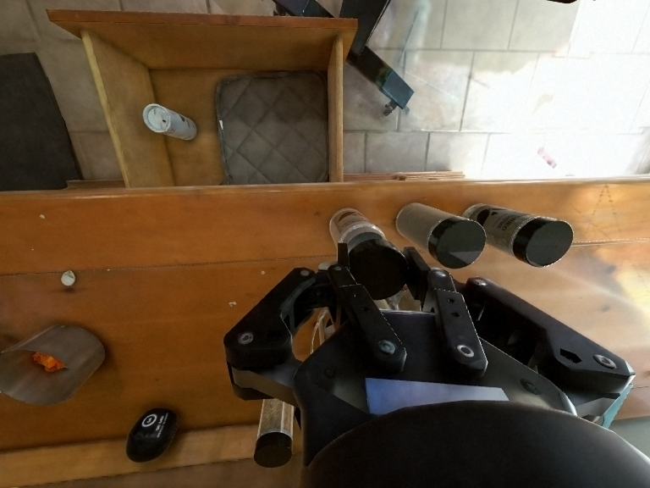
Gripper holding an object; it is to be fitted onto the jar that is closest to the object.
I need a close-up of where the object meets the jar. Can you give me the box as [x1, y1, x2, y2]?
[320, 200, 420, 300]
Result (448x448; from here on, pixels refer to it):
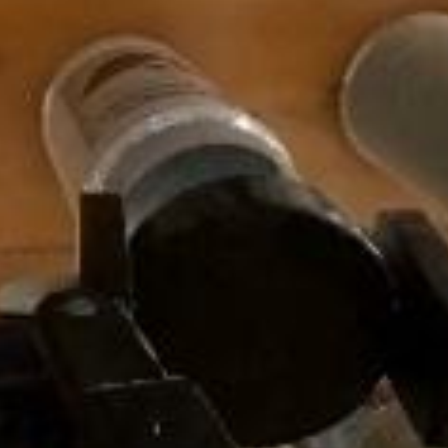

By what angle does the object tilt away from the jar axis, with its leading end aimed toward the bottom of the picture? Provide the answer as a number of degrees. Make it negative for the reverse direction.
-4

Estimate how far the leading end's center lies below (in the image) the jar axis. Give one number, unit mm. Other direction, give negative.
2.1

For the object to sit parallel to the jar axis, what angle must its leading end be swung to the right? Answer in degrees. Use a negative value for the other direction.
-8

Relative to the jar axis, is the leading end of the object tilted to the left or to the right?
Right

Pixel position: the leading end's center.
(243, 296)

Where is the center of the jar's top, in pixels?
(210, 241)

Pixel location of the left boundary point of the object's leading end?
(110, 292)

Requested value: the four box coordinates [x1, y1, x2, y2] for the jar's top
[102, 136, 317, 339]

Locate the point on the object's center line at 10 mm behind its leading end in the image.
(253, 328)

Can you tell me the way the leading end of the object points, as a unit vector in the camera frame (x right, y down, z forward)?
[0.05, -0.40, 0.91]

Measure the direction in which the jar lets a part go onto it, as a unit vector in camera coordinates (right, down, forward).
[-0.09, -0.34, 0.94]

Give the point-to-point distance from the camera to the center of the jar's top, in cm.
18.5 cm

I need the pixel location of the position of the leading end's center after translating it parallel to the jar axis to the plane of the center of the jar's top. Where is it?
(212, 252)
